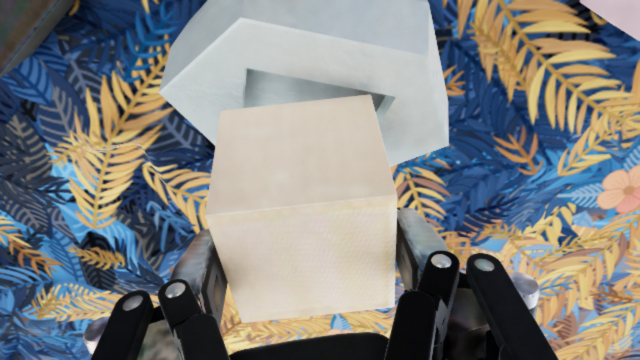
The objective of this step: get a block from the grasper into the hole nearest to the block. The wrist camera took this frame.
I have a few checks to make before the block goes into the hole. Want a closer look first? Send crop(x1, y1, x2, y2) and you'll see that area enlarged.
crop(190, 0, 530, 340)
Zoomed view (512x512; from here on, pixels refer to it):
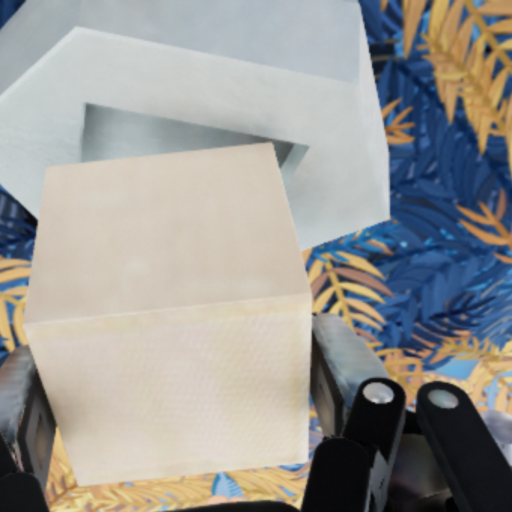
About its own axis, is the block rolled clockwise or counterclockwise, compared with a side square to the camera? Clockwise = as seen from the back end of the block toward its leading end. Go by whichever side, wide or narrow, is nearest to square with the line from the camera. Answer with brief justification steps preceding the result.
Across its leading end, its midline runs from [68, 252] to [274, 230]
Square to the camera, that would run from [67, 247] to [274, 235]
So it's rolled about 3° counterclockwise
So: counterclockwise
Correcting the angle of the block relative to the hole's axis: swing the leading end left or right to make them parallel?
right
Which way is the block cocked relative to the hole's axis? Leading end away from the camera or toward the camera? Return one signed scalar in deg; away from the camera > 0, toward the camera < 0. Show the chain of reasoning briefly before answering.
If it were straight, the block would be seen about 64° from end-on
It's seen about 39° from end-on
Its back end leans 64 - 39 = 25° toward the camera, so its leading end points away from the camera
So: +25
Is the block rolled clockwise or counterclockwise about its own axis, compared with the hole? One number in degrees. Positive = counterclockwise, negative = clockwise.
+16
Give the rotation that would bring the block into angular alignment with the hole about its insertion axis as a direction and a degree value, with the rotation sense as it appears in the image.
clockwise 16 deg
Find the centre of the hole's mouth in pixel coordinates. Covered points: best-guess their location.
[179, 182]
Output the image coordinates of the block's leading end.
[171, 241]
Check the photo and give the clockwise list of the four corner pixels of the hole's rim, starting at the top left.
[82, 101], [310, 145], [251, 243], [73, 212]
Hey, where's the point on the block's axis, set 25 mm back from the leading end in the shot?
[175, 302]
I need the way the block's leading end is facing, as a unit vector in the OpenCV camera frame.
[-0.06, -0.66, 0.74]
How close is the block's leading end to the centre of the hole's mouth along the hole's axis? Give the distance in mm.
19.8 mm
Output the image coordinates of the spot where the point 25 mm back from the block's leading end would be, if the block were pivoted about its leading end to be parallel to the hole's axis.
[161, 323]
